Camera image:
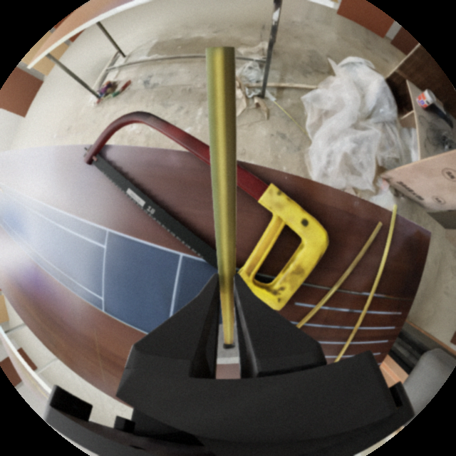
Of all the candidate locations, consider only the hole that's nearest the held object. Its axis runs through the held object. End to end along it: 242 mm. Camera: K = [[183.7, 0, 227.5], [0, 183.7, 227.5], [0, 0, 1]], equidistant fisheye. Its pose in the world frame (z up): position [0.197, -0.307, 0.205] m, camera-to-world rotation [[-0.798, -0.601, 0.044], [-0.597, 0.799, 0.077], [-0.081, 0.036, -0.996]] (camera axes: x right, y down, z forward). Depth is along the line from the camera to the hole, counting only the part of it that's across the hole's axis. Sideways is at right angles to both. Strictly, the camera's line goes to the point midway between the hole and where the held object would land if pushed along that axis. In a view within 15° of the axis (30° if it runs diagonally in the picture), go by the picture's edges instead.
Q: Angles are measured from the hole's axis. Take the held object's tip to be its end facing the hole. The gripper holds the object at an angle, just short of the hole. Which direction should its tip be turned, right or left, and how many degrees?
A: Right, 7 degrees
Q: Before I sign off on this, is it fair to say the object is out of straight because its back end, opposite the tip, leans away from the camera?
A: No
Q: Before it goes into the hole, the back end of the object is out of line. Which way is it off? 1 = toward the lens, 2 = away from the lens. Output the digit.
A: 1
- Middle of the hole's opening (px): [229, 345]
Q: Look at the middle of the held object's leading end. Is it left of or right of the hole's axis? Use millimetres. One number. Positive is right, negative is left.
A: 1
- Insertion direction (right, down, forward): [0.23, 0.88, 0.41]
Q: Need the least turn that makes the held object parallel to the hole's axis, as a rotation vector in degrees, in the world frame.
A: [4, 12, 11]
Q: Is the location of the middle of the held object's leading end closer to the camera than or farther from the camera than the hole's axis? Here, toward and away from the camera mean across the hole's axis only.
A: Closer
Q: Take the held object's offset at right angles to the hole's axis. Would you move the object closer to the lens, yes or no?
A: No
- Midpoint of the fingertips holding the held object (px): [226, 280]
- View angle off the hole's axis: 31°
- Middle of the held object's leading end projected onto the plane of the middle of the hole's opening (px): [231, 347]
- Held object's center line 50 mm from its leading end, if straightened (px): [217, 318]
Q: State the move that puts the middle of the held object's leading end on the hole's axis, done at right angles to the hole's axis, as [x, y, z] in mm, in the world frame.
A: [2.6, 1.1, -3.0]
